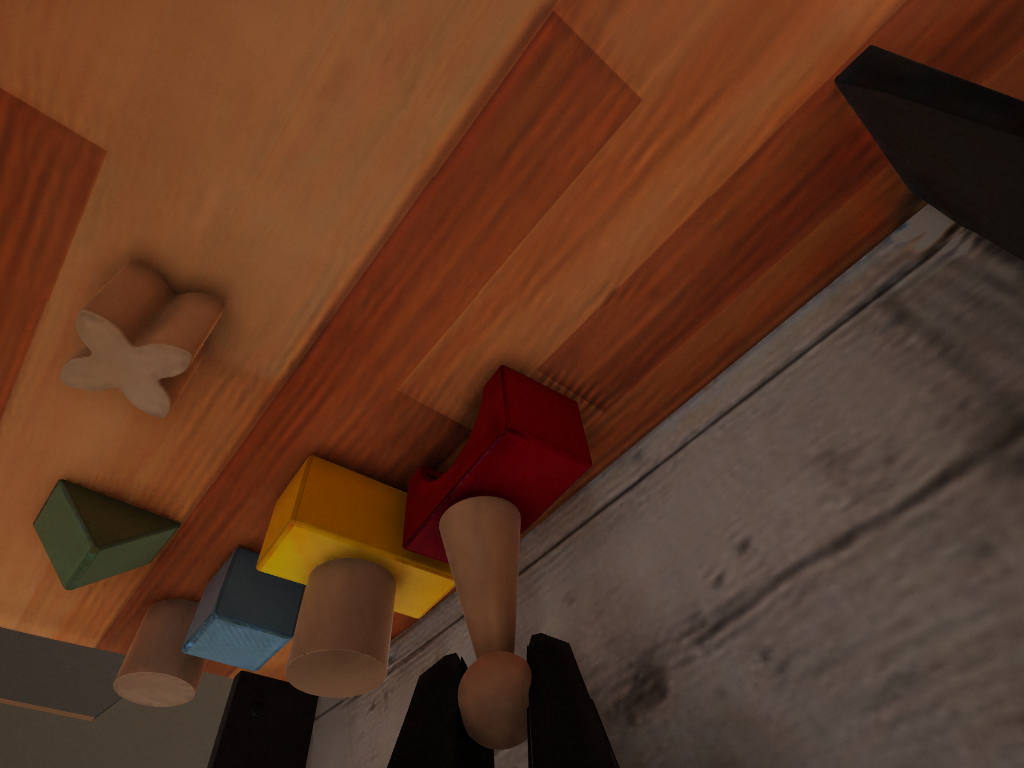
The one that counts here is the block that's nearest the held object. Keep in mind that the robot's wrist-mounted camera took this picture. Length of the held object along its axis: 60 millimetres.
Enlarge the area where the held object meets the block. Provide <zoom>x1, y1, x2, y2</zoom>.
<zoom>220, 308, 680, 768</zoom>
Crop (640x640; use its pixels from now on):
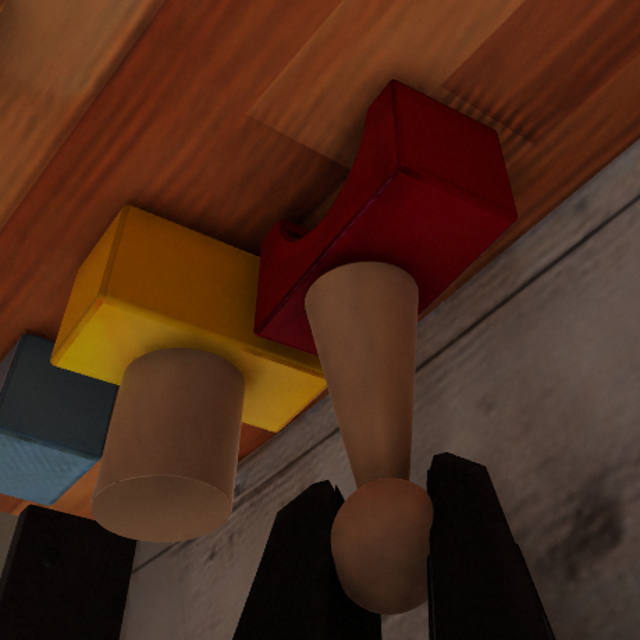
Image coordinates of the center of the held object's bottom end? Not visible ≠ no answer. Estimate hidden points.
(361, 297)
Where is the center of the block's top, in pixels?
(379, 281)
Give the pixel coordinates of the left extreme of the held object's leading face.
(304, 303)
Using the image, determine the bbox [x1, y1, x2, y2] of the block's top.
[250, 166, 521, 373]
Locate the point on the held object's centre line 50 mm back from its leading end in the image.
(390, 542)
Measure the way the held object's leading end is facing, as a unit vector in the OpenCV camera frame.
[-0.14, -0.63, 0.76]
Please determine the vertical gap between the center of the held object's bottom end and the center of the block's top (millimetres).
2.3 mm
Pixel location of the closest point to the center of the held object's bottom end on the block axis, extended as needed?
(379, 290)
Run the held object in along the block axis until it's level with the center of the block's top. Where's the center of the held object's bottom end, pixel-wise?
(361, 288)
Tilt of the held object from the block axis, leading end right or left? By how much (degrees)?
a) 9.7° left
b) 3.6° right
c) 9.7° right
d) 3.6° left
d
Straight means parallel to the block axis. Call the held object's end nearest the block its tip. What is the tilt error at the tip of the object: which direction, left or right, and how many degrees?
Left, 3.6°
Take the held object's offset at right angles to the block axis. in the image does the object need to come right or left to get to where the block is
right
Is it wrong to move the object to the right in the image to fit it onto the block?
No
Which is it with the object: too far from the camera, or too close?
Too far from the camera, 2.0 mm.
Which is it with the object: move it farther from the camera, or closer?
Move it closer to the camera, 2.0 mm.
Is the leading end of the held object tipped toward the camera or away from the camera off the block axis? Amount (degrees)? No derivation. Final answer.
Toward, 1.4°
